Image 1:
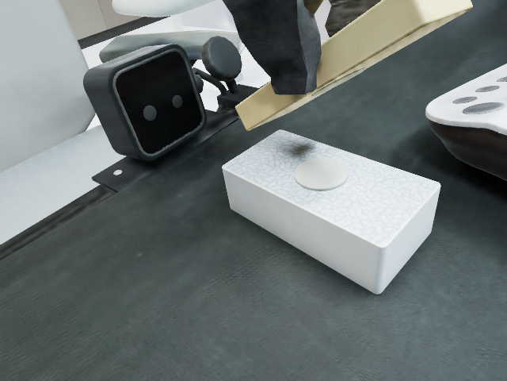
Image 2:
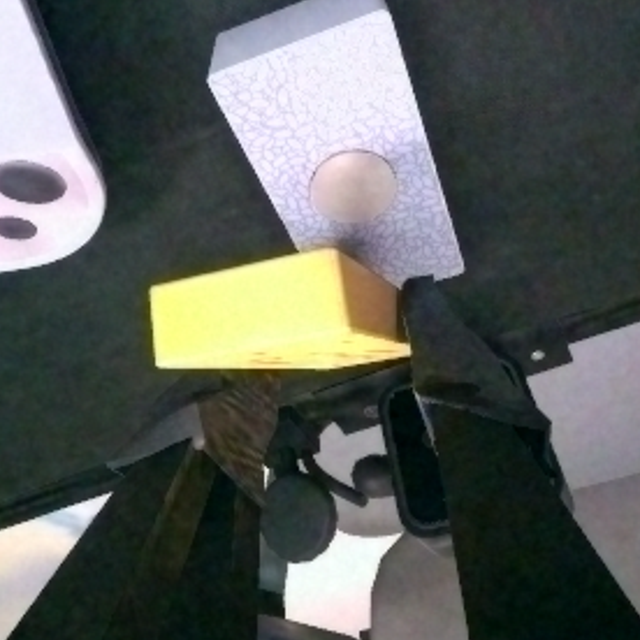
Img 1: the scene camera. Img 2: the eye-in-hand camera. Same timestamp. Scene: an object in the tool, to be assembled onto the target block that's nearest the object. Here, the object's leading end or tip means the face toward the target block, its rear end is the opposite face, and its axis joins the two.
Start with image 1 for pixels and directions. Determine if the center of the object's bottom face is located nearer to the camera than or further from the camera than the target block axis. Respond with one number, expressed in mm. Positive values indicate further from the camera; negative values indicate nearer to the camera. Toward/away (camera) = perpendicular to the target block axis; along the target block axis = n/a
5

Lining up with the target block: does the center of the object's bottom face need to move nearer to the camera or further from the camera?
nearer
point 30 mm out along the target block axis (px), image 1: (319, 91)

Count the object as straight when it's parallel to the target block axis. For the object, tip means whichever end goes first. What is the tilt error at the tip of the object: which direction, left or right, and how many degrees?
Right, 24°
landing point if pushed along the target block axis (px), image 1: (338, 163)
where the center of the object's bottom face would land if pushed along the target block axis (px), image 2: (316, 195)

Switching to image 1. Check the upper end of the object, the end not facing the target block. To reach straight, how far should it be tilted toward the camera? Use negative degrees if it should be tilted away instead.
27°

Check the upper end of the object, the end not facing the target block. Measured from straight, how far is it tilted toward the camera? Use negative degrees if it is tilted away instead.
-27°
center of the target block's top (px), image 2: (353, 189)
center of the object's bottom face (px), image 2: (325, 295)
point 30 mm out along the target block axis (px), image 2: (370, 289)
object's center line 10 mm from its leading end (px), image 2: (334, 353)
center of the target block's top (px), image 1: (321, 172)
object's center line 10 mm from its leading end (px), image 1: (325, 53)
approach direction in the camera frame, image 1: [0.12, 0.79, 0.60]
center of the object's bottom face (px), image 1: (338, 83)
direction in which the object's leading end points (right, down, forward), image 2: [-0.15, -0.94, 0.31]
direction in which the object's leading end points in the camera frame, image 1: [0.44, 0.89, 0.09]
